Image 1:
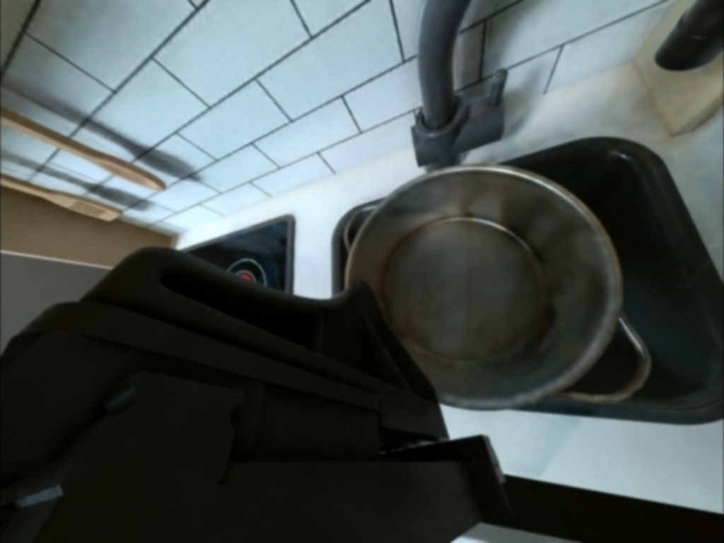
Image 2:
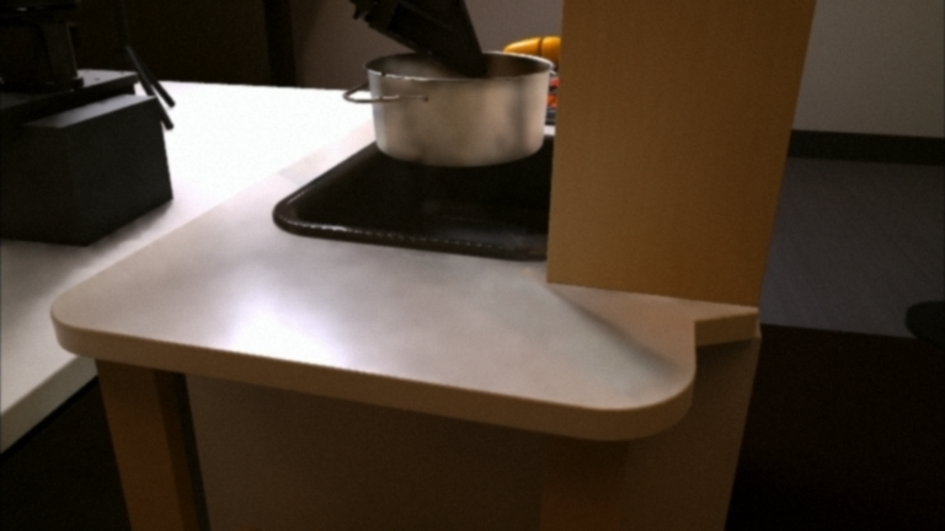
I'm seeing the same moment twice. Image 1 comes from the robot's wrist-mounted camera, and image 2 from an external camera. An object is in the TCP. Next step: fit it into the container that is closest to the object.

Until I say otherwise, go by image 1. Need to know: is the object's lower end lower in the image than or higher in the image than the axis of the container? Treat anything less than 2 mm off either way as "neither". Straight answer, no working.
Lower

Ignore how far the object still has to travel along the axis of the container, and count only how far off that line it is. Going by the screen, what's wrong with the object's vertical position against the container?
It's low

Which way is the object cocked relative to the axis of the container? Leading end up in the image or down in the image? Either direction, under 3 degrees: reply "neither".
neither
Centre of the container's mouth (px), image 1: x=465, y=277
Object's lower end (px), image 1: x=453, y=287
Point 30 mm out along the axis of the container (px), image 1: x=466, y=268
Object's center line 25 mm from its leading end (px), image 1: x=452, y=282
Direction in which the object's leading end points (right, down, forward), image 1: [0.41, 0.19, 0.89]
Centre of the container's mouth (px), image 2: x=469, y=172
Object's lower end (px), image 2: x=459, y=145
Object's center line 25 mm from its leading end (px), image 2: x=459, y=107
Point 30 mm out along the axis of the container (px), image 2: x=469, y=127
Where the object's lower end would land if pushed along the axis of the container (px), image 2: x=459, y=167
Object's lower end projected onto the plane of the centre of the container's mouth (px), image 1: x=453, y=290
